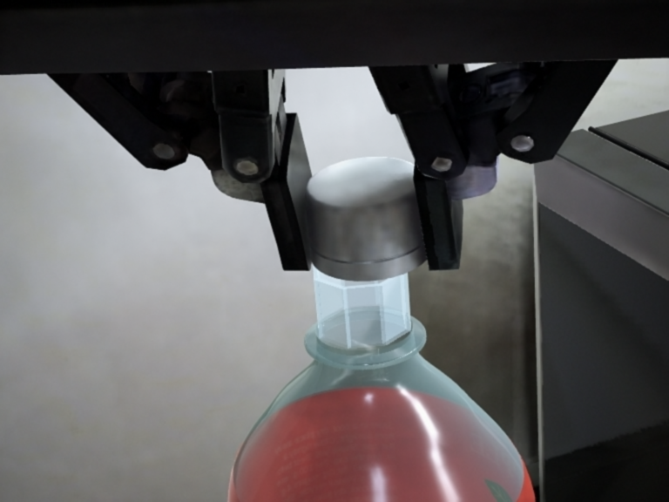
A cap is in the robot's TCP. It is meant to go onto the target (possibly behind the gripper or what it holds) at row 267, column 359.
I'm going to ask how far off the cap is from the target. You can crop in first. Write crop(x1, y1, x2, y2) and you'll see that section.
crop(280, 100, 480, 300)
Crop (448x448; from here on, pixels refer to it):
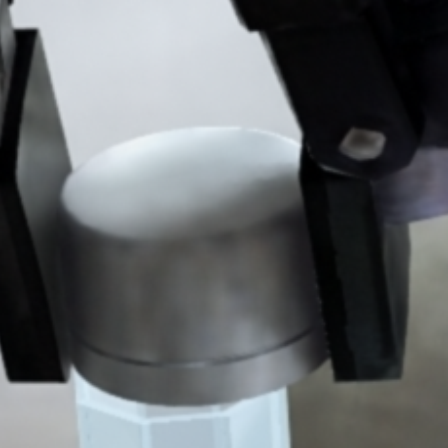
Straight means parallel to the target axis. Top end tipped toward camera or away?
toward
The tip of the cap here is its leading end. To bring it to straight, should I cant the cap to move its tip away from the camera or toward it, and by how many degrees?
Tip toward the camera, 4°
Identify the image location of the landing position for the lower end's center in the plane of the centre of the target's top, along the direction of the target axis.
[209, 386]
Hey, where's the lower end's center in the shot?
[205, 340]
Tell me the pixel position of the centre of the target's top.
[179, 374]
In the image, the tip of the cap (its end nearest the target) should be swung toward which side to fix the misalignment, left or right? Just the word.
left
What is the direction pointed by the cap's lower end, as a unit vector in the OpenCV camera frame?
[0.11, 0.88, 0.47]
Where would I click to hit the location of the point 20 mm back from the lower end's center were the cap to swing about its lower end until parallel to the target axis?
[194, 175]
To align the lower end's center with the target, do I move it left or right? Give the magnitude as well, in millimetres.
left, 3.3 mm
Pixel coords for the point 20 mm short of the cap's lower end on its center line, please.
[188, 181]
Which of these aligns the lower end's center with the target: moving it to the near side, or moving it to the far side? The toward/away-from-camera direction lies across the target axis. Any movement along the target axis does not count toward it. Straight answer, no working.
far side
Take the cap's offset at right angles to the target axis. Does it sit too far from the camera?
No.
